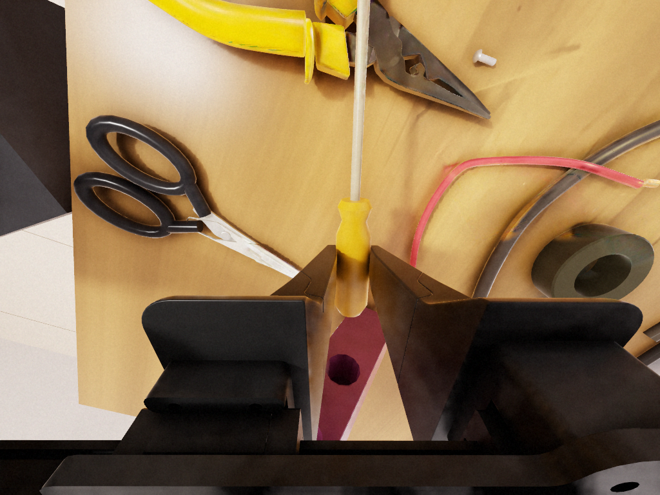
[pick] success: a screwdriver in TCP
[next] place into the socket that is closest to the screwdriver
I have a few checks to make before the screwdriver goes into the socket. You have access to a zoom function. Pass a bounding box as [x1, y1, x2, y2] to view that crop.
[180, 180, 470, 470]
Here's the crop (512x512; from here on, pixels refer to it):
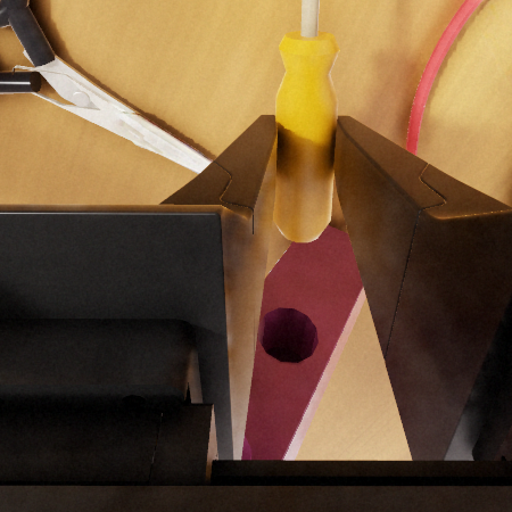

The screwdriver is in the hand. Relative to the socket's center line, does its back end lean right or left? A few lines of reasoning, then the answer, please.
Leading end at [300, 232]
50 mm back along its center line: [308, 67]
If it were straight, that would be at [326, 72]
The difference has a component of 19.4 px left
At about 4.13 px/mm, that's 19.4 / 4.13 = 4.7 mm
Its back end leans asin(4.7 / 50) = 5° that way, so its leading end points right
So: left

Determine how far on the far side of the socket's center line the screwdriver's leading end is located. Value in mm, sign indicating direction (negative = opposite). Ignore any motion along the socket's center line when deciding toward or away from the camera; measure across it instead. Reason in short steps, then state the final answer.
Leading end at [300, 232], socket at [288, 333]
Gap along the axis ≈ 34.3 mm
Pushed straight in, it lands at [287, 312]
Its miss has a component of 20.9 px away from the camera
Scale that way ≈ 2.7 px/mm
Offset = 20.9 / 2.7 = 7.7 mm
So: 7.7

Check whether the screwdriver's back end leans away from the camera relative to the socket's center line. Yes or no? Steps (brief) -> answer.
If it were straight, the screwdriver would be seen about 49° from end-on
It's seen about 52° from end-on
Its back end leans 52 - 49 = 3° away from the camera, so its leading end points toward the camera
So: yes

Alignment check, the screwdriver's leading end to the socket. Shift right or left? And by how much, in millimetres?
1.2 mm right

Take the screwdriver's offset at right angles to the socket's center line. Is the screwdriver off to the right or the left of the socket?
It's off to the left.
